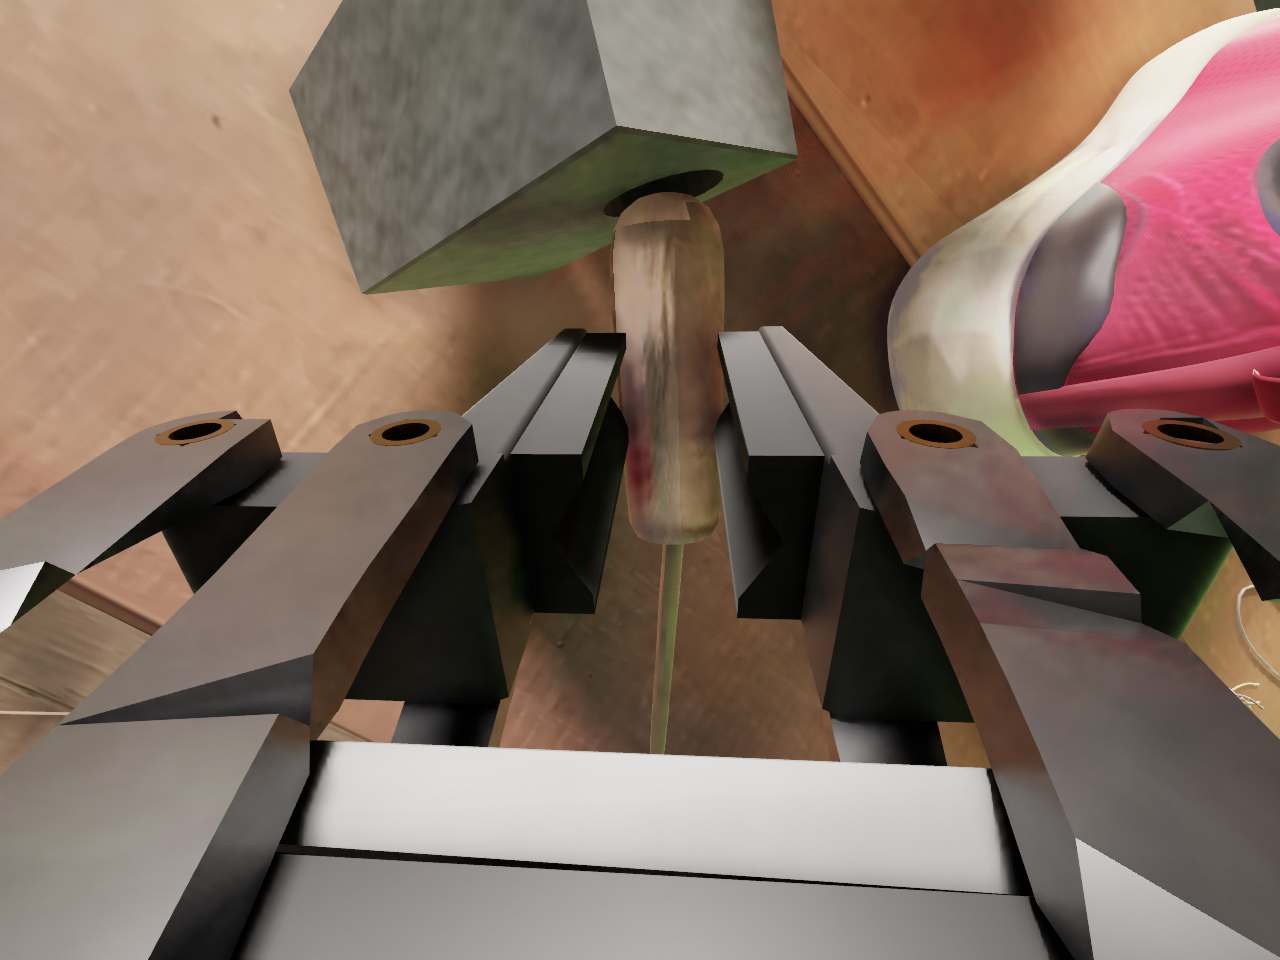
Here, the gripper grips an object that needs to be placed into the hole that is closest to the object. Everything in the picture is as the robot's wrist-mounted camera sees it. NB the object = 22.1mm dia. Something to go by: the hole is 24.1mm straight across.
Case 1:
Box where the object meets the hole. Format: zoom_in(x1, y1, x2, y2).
zoom_in(460, 0, 980, 520)
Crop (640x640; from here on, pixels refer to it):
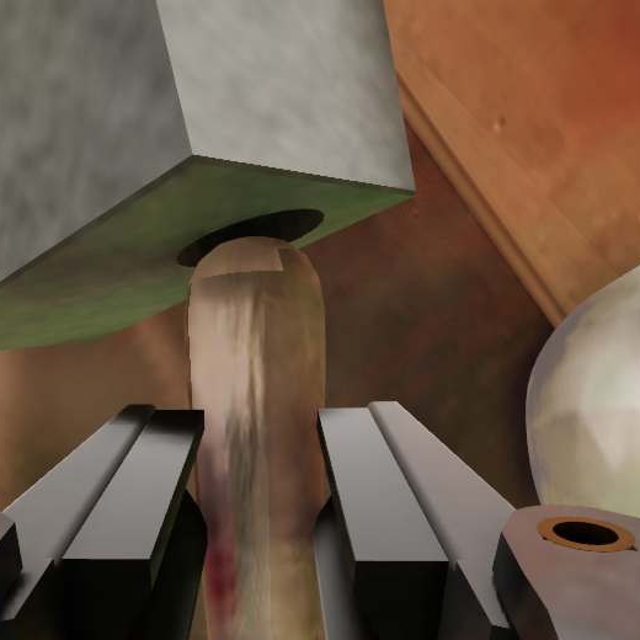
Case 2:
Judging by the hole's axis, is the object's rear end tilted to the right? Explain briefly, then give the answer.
Leading end at [252, 241]
50 mm back along its center line: [261, 557]
If it were straight, that would be at [321, 549]
The difference has a component of 60.7 px to the left
At about 5.83 px/mm, that's 60.7 / 5.83 = 10.4 mm
Its rear end leans asin(10.4 / 50) = 12° that way, so its leading end points to the right
=> No
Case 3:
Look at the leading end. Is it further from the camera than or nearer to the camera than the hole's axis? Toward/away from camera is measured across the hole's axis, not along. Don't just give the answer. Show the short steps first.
Leading end at [252, 241], hole at [249, 240]
Gap along the axis ≈ 1.0 mm
Pushed straight in, it lands at [250, 234]
Its miss has a component of 5.0 px nearer to the camera
Scale that way ≈ 1.56 px/mm
Offset = 5.0 / 1.56 = 3.2 mm
=> Nearer
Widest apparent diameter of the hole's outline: 155 px
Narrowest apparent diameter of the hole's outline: 37 px
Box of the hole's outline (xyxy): [176, 208, 323, 266]
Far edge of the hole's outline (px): [253, 256]
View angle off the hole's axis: 77°
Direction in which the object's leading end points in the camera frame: [-0.04, -0.97, -0.25]
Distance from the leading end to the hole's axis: 3.2 mm
